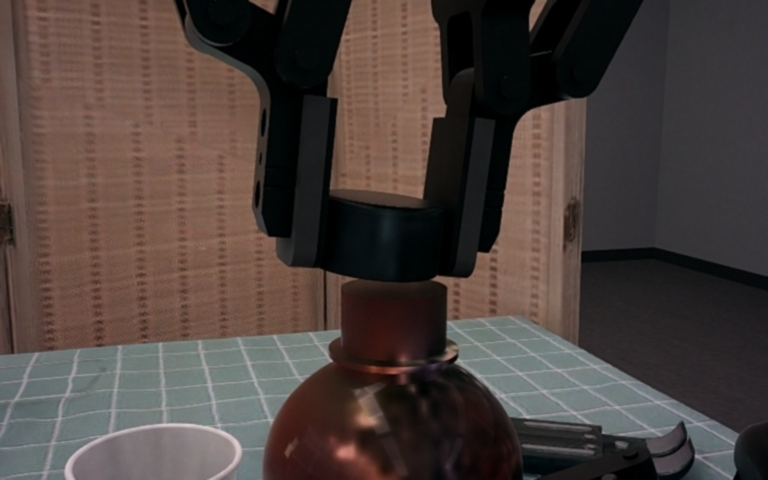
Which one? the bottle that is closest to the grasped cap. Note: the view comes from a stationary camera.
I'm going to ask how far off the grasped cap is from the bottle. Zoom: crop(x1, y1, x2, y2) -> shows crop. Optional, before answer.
crop(300, 110, 530, 340)
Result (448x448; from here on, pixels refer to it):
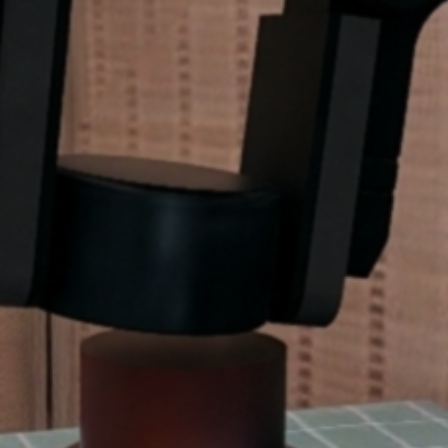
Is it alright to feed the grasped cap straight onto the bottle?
Not yet. Tilt the grasped cap's top 6° left, pivoting on its lower end. Move the grasped cap 5.1 mm right and 2.0 mm toward the camera. Then slide it straight on.
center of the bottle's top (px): [183, 344]
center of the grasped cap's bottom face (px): [141, 305]
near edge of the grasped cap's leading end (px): [139, 333]
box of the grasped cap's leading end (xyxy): [16, 277, 267, 337]
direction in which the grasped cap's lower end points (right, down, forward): [-0.12, 0.98, 0.17]
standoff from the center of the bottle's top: 4.4 mm
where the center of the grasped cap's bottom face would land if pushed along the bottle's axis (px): [141, 340]
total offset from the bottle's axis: 5.5 mm
